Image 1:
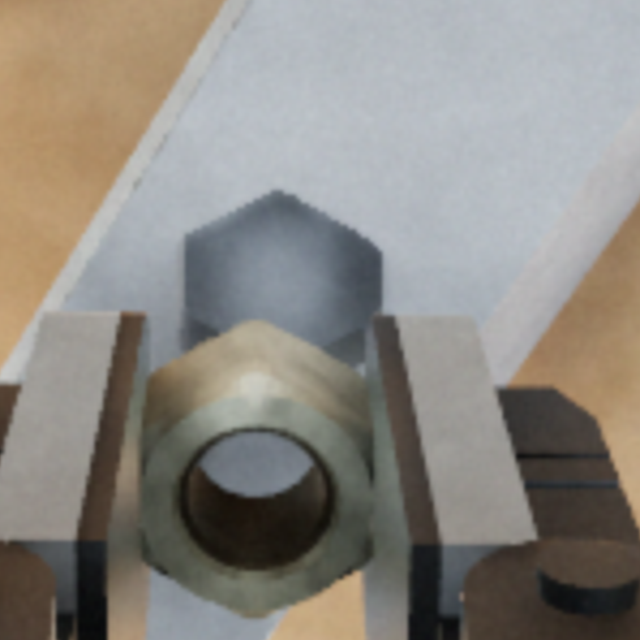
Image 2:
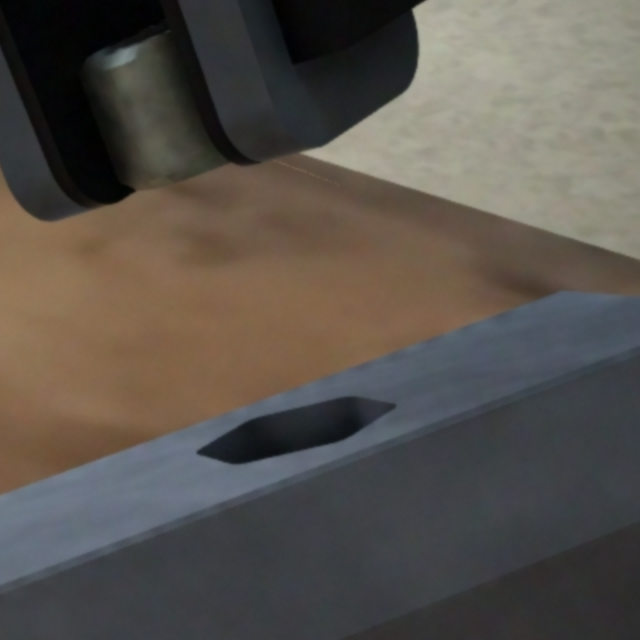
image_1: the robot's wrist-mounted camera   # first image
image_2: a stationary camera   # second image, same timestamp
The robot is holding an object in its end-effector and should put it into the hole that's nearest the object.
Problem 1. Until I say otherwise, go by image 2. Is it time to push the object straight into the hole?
No. Tilt the object's rear end 6.3° to the right, pivoting on its leading end. Move the object 0.9 mm to the right and 1.3 mm further from the camera. Then slide it straight in.
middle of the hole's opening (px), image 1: [277, 298]
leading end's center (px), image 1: [255, 433]
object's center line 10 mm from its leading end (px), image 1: [256, 497]
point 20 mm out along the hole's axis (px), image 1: [260, 424]
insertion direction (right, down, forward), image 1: [0.08, -0.35, 0.93]
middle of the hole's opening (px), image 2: [295, 429]
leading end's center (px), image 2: [217, 154]
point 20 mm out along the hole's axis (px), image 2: [240, 201]
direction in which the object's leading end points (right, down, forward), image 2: [0.38, 0.86, 0.34]
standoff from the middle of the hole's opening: 24.3 mm
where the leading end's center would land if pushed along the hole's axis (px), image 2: [285, 435]
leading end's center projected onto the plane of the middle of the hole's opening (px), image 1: [277, 279]
